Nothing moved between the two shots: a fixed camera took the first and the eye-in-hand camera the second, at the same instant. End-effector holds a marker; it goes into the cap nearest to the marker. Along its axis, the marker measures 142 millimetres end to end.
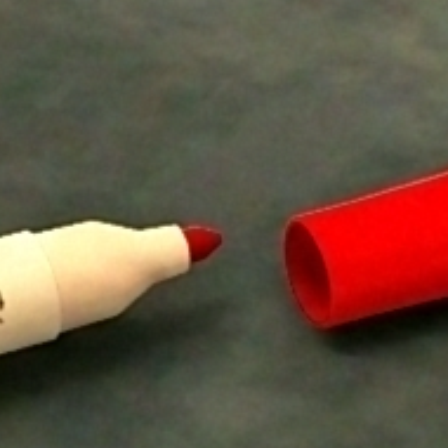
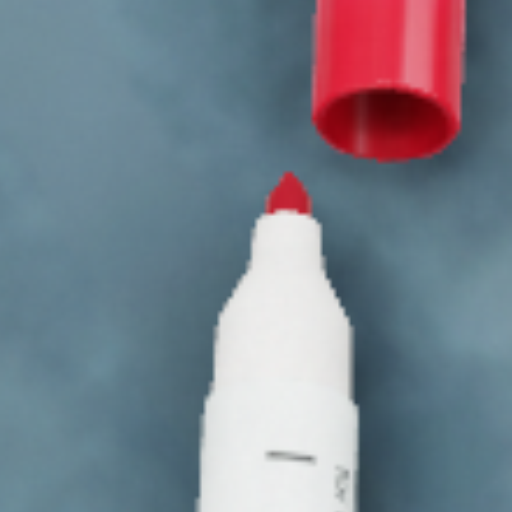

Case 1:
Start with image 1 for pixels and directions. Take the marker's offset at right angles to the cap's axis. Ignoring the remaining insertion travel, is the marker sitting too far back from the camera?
Yes.
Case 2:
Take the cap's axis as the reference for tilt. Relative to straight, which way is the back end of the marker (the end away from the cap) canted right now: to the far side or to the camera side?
Camera side
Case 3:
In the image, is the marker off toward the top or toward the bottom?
Top
